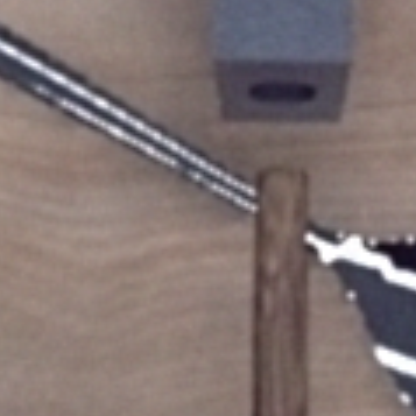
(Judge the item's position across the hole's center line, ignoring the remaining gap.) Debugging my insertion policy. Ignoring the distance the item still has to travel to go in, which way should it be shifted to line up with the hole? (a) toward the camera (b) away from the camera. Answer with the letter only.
a
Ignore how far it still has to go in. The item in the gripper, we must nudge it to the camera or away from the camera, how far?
To the camera, 3.3 mm.
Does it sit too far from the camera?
Yes.
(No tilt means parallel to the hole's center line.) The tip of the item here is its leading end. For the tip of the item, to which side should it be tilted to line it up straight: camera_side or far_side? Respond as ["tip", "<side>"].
["tip", "camera_side"]
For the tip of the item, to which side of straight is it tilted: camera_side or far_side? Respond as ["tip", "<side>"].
["tip", "far_side"]
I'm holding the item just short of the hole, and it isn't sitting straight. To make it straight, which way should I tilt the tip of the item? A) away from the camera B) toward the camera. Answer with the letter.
B
